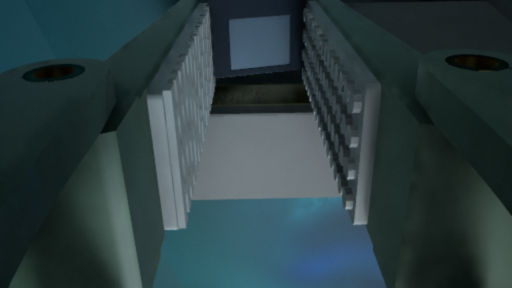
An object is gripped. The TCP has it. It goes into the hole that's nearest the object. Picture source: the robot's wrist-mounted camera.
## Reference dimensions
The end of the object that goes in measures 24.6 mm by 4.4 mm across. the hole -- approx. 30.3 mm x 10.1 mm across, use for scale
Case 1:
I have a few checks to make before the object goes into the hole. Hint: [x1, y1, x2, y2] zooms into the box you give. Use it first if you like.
[180, 0, 380, 200]
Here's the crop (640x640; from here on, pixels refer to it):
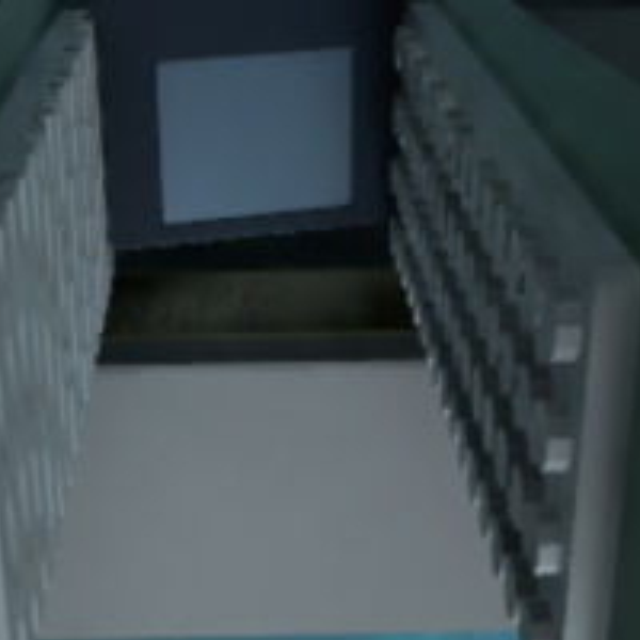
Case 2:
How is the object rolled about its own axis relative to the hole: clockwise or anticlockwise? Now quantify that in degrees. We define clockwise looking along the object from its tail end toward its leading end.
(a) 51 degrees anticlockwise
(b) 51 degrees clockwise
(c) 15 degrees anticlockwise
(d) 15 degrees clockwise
c
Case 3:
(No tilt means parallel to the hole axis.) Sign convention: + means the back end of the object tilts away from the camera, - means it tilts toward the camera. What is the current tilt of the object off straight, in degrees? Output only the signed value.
+11
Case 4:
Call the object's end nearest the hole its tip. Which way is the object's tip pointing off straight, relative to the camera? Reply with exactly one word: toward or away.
toward
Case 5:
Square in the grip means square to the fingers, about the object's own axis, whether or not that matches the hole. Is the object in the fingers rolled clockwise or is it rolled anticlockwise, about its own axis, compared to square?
Anticlockwise
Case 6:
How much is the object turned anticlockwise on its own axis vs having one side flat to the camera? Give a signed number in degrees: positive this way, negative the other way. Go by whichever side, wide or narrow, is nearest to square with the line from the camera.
16
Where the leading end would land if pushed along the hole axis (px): (252, 303)
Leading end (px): (251, 227)
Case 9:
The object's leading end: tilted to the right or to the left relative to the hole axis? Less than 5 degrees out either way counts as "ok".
ok
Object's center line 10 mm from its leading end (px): (249, 108)
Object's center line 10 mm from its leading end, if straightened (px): (251, 116)
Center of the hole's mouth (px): (259, 301)
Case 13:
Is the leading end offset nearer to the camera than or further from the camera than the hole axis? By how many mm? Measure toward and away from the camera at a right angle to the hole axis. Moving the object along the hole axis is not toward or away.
0.4 mm nearer
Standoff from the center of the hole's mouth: 7.4 mm
